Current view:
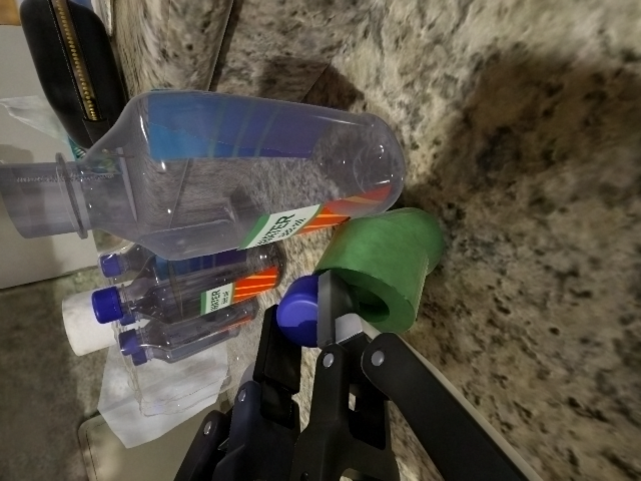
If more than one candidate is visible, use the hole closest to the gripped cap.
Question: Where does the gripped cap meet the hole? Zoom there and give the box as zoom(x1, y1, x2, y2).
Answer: zoom(210, 220, 450, 460)
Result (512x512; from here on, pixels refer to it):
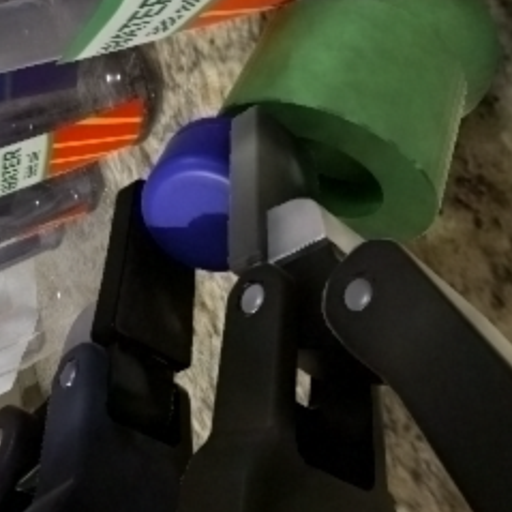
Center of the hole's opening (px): [316, 178]
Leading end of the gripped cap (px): [225, 173]
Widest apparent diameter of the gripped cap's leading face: 130 px
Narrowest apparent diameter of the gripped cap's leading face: 106 px
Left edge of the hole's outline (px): [255, 149]
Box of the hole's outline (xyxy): [254, 135, 383, 217]
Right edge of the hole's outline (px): [379, 208]
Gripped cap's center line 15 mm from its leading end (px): [208, 211]
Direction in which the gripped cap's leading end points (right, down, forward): [0.23, -0.36, 0.91]
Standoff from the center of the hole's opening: 10 mm
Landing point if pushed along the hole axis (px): [241, 141]

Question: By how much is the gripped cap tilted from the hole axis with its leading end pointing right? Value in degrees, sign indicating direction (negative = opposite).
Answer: -4

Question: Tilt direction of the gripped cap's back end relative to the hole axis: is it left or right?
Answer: Right

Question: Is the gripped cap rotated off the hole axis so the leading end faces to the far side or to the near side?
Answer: Far side

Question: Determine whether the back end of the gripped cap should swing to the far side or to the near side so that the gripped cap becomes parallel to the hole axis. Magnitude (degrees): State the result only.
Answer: Far side, 28°

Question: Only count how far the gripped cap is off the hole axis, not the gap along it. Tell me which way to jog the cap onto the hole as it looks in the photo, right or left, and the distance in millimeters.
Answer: Right, 20 millimeters

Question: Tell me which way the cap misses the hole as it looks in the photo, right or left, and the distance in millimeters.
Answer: Left, 20 millimeters
